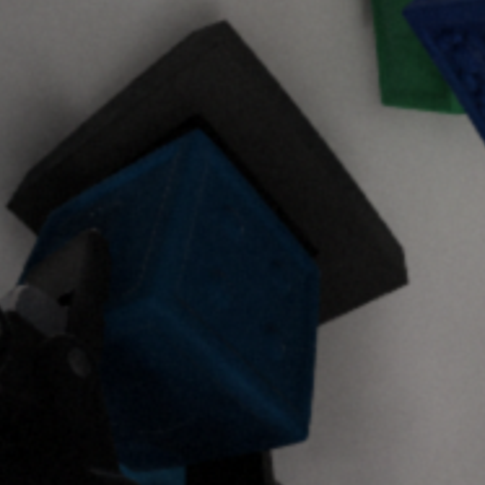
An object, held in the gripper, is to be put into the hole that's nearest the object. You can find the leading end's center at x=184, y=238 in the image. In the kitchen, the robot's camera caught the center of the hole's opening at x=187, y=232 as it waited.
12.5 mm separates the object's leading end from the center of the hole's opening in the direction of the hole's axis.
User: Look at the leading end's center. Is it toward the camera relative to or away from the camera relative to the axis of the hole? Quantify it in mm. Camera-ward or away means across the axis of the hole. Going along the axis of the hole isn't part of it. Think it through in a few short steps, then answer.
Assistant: Leading end at x=184, y=238, hole at x=187, y=232
Gap along the axis ≈ 12.5 mm
Pushed straight in, it lands at x=190, y=212
Its miss has a component of 20.1 px toward the camera
Scale that way ≈ 2.78 px/mm
Offset = 20.1 / 2.78 = 7.2 mm
Answer: 7.2 mm toward
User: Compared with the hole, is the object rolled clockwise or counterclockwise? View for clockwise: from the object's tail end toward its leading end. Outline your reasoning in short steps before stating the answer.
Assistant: Across its leading end, its midline runs from x=116, y=170 to x=242, y=297
Matched to the hole, that would run from x=112, y=172 to x=246, y=296
So it's rolled about 3° clockwise
Answer: Clockwise
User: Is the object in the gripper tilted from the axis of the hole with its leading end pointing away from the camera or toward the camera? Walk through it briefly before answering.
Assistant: Leading end at x=184, y=238
50 mm back along its center line: x=143, y=394
If it were straight, that would be at x=148, y=376
The difference has a component of 19.3 px away from the camera
At about 2.85 px/mm, that's 19.3 / 2.85 = 6.8 mm
Its tail end leans asin(6.8 / 50) = 8° that way, so its leading end points toward the camera
Answer: Toward
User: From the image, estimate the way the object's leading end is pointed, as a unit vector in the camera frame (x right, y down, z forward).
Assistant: [0.22, -0.74, 0.63]
